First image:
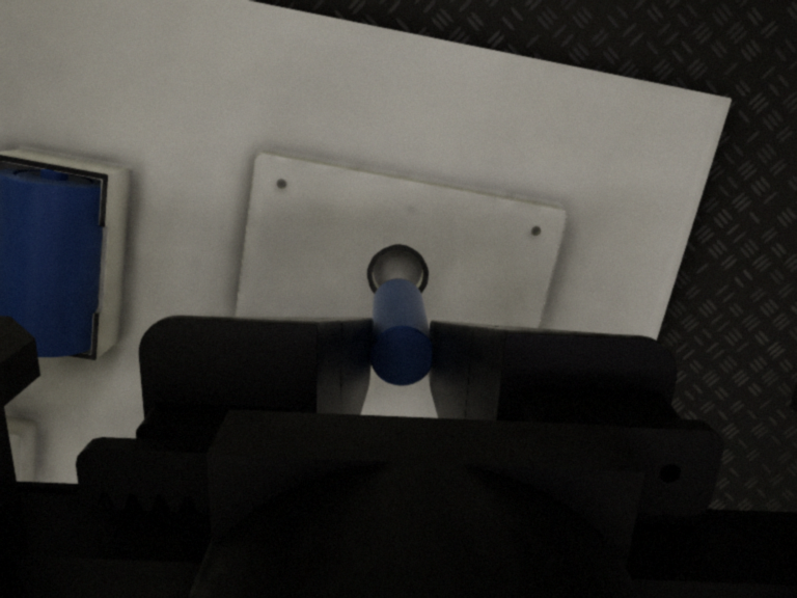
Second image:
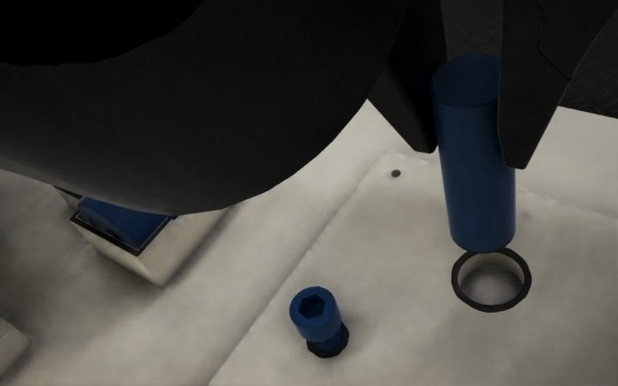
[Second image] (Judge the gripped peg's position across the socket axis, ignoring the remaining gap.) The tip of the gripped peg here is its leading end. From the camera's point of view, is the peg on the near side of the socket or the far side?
The near side.
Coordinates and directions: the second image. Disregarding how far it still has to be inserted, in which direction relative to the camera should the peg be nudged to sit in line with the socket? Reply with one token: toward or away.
away
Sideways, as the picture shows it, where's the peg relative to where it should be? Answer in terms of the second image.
Too far left
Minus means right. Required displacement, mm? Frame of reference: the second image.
-1.0 mm
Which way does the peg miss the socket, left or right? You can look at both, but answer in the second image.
left
